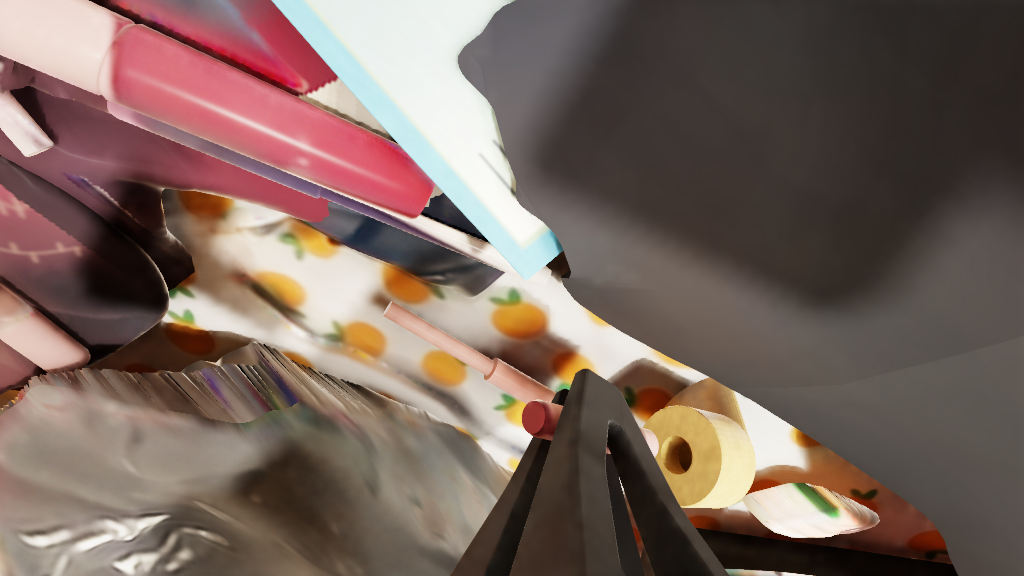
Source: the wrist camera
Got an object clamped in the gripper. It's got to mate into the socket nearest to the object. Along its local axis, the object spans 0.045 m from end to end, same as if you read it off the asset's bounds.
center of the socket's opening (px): (676, 454)
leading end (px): (645, 445)
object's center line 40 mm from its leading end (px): (548, 420)
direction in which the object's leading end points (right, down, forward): [0.72, 0.32, 0.61]
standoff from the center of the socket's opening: 20.1 mm
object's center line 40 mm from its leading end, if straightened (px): (548, 431)
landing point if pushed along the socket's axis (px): (684, 450)
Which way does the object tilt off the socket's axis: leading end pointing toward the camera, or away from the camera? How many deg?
toward, 1 deg
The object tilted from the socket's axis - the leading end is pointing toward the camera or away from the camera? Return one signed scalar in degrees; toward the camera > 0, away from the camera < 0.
1
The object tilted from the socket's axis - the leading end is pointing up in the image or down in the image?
down
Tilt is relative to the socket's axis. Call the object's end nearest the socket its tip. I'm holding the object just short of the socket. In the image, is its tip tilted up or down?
Down
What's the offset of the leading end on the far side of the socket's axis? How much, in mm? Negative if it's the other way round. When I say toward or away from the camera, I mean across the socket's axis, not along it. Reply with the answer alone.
-2.5
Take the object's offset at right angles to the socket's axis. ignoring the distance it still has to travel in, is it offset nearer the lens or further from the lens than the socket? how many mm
nearer the lens, 2.5 mm
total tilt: 4 deg
